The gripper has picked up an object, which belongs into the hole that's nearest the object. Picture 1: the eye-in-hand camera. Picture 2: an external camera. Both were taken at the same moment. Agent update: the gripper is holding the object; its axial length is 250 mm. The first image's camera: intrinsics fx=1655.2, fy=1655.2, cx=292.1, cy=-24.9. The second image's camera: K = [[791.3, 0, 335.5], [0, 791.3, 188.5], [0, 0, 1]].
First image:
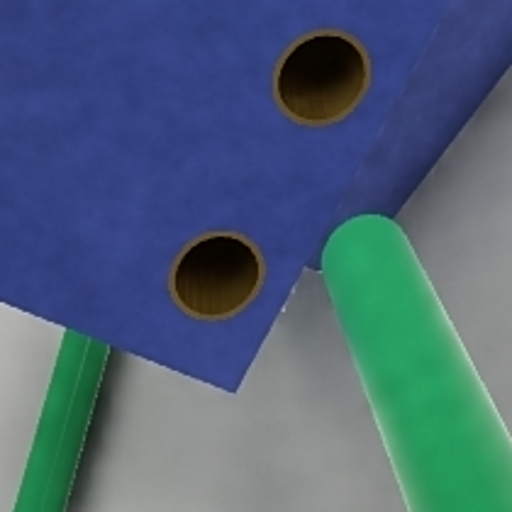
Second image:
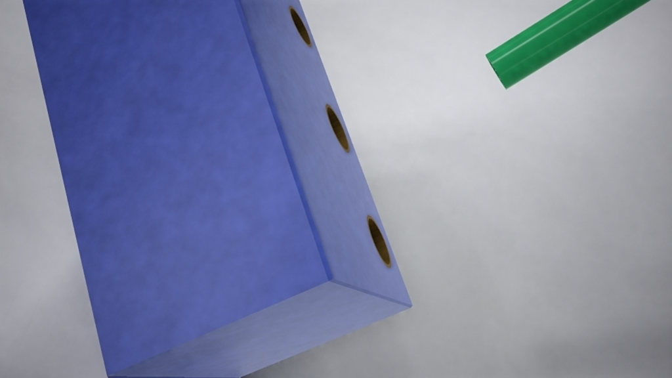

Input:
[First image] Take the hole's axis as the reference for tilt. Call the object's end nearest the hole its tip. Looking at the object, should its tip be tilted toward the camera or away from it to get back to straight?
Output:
toward
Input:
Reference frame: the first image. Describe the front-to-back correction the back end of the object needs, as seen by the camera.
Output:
Leaning away from the camera
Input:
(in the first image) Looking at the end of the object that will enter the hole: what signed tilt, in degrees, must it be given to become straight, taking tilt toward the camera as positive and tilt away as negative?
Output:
5.2°
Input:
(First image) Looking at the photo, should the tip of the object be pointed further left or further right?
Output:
It should be pointed further right.
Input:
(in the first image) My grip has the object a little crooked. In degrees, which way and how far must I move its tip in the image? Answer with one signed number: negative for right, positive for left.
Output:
-3.7°
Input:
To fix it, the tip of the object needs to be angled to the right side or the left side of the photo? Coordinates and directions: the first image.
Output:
It needs to be angled to the right side.
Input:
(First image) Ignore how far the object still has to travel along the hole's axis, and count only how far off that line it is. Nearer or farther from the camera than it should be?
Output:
farther
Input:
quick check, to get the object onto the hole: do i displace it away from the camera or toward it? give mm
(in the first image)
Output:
toward the camera, 3.9 mm
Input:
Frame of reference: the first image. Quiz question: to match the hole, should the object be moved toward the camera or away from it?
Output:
Toward it
